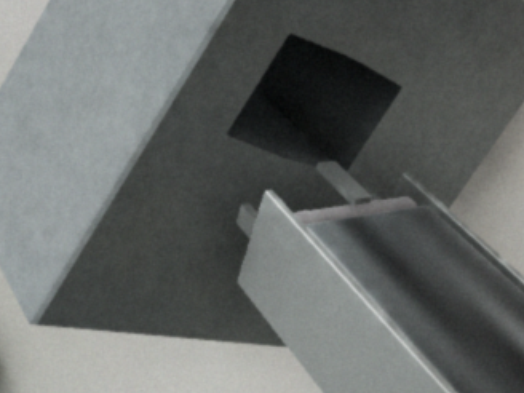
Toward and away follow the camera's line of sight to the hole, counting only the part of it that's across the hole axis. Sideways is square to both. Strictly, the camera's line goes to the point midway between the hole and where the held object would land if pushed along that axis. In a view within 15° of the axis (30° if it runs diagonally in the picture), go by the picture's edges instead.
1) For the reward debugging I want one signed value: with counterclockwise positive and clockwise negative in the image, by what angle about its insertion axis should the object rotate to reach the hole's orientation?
-21°
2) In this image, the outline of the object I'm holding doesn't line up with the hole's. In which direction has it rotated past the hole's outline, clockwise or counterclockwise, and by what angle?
Counterclockwise, 21°.
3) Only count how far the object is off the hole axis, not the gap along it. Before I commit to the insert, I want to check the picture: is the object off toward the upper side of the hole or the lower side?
It's off toward the lower side in the picture.
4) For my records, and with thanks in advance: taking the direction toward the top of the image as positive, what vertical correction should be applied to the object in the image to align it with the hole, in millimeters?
+9.0 mm
